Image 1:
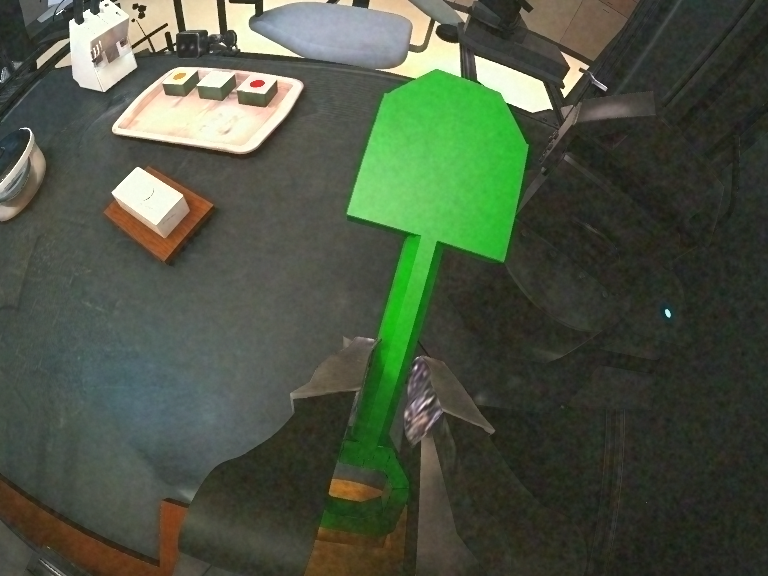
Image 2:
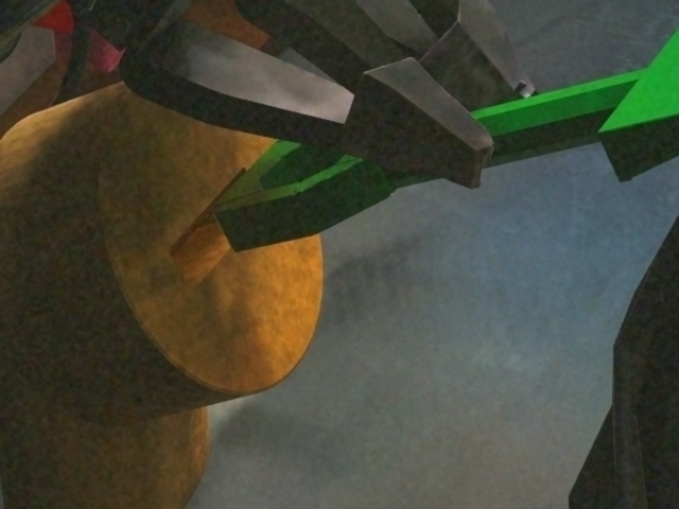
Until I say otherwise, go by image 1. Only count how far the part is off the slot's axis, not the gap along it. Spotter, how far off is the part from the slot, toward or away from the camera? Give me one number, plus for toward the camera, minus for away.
+5.0 mm
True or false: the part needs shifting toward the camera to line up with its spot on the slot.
False
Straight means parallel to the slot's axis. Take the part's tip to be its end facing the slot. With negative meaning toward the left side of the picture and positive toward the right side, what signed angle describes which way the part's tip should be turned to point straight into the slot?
+3°
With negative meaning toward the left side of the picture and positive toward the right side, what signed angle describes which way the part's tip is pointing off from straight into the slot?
-3°
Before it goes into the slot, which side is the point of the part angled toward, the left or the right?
It's angled toward the left.
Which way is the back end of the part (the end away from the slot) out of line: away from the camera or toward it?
Away from the camera
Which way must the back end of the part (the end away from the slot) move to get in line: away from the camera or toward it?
Toward it
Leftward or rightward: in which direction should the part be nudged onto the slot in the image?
Rightward
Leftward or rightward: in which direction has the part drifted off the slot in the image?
Leftward
